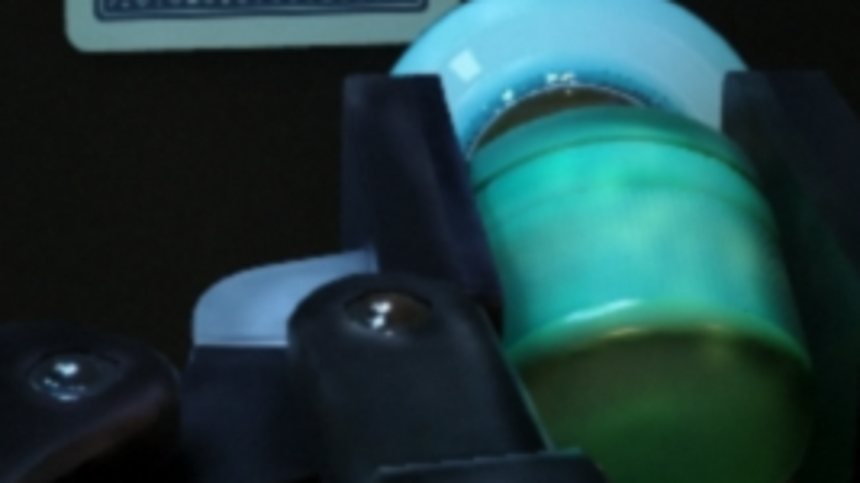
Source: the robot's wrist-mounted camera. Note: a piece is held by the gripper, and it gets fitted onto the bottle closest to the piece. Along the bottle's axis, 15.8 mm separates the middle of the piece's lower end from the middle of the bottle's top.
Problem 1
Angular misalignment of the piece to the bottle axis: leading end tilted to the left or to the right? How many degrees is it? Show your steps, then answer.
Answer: Leading end at (594, 229)
20 mm back along its center line: (642, 437)
If it were straight, that would be at (605, 246)
The difference has a component of 39.4 px to the right
At about 15.22 px/mm, that's 39.4 / 15.22 = 2.6 mm
Its rear end leans asin(2.6 / 20) = 7° that way, so its leading end points to the left
=> left, 7°
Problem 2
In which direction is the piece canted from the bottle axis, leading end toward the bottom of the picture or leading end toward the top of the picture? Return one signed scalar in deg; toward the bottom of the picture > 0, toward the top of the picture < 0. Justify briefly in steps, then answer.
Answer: Leading end at (594, 229)
20 mm back along its center line: (642, 437)
If it were straight, that would be at (605, 246)
The difference has a component of 198.7 px toward the bottom of the picture
At about 14.98 px/mm, that's 198.7 / 14.98 = 13.3 mm
Its rear end leans asin(13.3 / 20) = 42° that way, so its leading end points toward the top of the picture
=> -42
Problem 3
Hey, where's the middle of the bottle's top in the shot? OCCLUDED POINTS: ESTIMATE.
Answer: (586, 218)
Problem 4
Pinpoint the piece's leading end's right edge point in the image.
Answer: (767, 214)
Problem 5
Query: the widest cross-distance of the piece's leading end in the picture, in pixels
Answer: 346 px
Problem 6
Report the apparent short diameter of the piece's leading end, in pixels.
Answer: 238 px
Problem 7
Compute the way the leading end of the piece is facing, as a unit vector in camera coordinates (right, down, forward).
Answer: [-0.01, -0.63, 0.77]
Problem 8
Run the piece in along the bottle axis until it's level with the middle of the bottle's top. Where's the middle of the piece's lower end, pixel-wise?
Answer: (588, 218)
